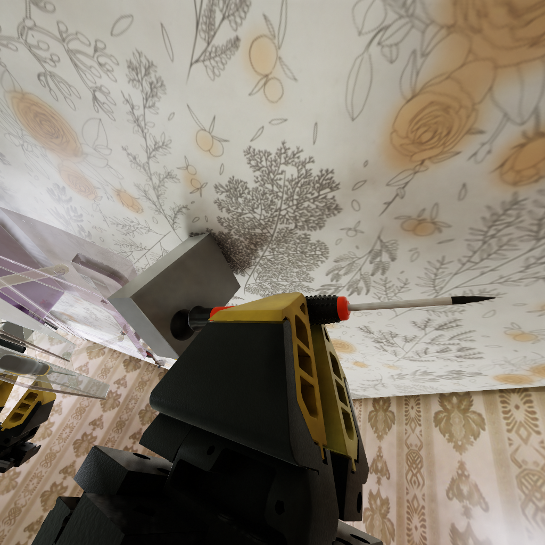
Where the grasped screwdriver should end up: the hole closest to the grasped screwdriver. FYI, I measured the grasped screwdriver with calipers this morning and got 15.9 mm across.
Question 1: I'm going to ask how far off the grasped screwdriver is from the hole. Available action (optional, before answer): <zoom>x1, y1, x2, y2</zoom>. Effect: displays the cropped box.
<zoom>130, 260, 230, 360</zoom>
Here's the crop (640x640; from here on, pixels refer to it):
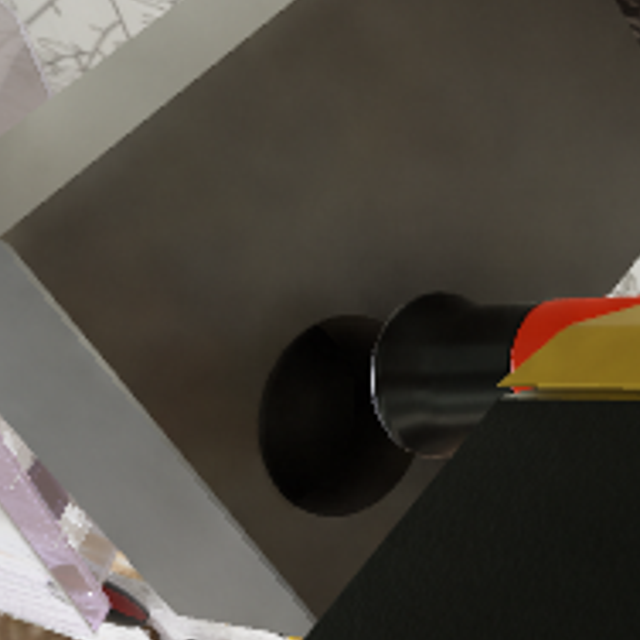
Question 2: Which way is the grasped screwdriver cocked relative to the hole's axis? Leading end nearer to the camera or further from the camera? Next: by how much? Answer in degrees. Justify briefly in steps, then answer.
Leading end at (427, 375)
10 mm back along its center line: (501, 369)
If it were straight, that would be at (497, 377)
The difference has a component of 3.9 px further from the camera
At about 8.11 px/mm, that's 3.9 / 8.11 = 0.5 mm
Its tail end leans asin(0.5 / 10) = 3° that way, so its leading end points nearer to the camera
Answer: 3° nearer
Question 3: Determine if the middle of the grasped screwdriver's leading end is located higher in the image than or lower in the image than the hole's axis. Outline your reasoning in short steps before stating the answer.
Leading end at (427, 375), hole at (346, 414)
Gap along the axis ≈ 8.4 mm
Pushed straight in, it lands at (372, 373)
Its miss has a component of 42.2 px toward the top of the picture
Scale that way ≈ 10.29 px/mm
Offset = 42.2 / 10.29 = 4.1 mm
Answer: higher
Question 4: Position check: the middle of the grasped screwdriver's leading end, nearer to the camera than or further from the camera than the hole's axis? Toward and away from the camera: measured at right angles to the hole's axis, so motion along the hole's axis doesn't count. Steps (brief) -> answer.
Leading end at (427, 375), hole at (346, 414)
Gap along the axis ≈ 8.4 mm
Pushed straight in, it lands at (372, 373)
Its miss has a component of 22.0 px further from the camera
Scale that way ≈ 8.38 px/mm
Offset = 22.0 / 8.38 = 2.6 mm
Answer: further
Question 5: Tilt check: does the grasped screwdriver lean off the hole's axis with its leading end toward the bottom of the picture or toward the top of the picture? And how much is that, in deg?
4° down
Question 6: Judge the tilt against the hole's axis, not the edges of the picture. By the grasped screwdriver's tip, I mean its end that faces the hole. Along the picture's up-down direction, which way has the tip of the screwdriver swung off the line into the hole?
Downward
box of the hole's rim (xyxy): [257, 314, 426, 516]
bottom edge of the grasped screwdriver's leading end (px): (423, 458)
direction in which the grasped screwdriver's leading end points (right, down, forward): [-0.85, 0.14, 0.50]
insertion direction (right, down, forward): [-0.83, 0.08, 0.56]
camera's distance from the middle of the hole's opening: 17.2 cm
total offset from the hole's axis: 4.9 mm
